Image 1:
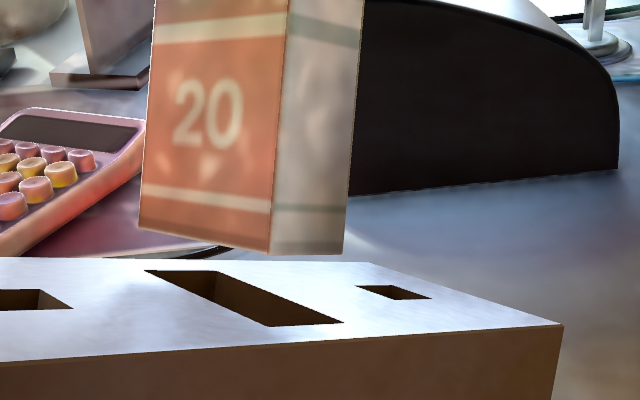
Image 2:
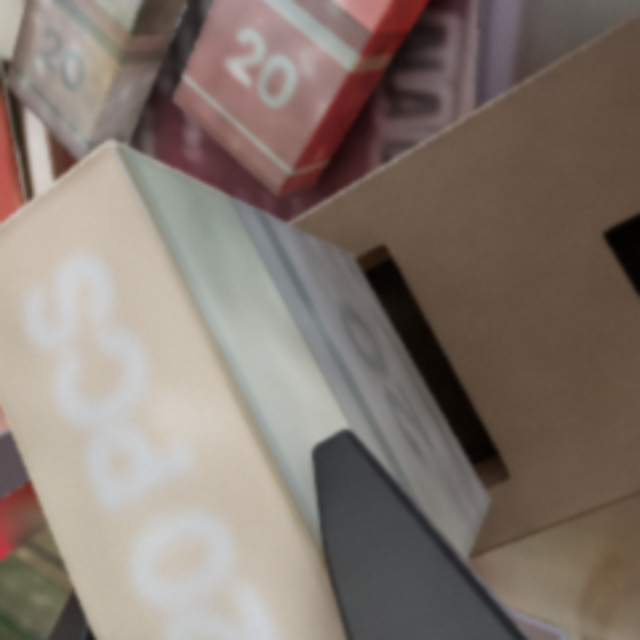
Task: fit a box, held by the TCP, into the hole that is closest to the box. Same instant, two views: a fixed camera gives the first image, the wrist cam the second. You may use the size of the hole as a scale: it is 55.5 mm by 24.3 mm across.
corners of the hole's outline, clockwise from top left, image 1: x=142, y=270, x=215, y=270, x=346, y=323, x=268, y=327
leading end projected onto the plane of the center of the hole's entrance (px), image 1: x=226, y=295
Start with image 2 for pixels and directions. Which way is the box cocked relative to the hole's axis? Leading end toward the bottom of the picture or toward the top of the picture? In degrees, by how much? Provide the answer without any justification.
4° down
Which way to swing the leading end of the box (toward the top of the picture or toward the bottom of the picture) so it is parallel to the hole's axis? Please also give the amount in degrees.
4° up
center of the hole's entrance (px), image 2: x=394, y=382
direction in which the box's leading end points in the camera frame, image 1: [-0.09, 1.00, 0.04]
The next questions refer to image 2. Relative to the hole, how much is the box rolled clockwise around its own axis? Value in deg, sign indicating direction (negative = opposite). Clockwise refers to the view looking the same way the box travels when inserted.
-2
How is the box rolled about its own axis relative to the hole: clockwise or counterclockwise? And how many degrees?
2° counterclockwise
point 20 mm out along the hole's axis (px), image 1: x=250, y=218
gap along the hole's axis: 0.014 m
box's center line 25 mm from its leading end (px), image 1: x=242, y=141
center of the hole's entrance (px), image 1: x=238, y=295
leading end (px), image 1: x=234, y=240
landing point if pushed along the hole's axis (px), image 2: x=378, y=390
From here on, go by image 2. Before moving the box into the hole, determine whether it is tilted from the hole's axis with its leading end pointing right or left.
right
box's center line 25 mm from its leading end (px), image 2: x=331, y=408
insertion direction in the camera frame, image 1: [-0.16, 0.98, 0.09]
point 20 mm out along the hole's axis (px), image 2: x=379, y=394
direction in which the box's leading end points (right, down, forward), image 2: [0.40, 0.04, 0.91]
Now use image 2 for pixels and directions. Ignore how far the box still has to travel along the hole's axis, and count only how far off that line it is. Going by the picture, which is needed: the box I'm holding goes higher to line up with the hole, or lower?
higher
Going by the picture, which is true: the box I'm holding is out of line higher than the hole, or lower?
lower
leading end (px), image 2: x=367, y=399
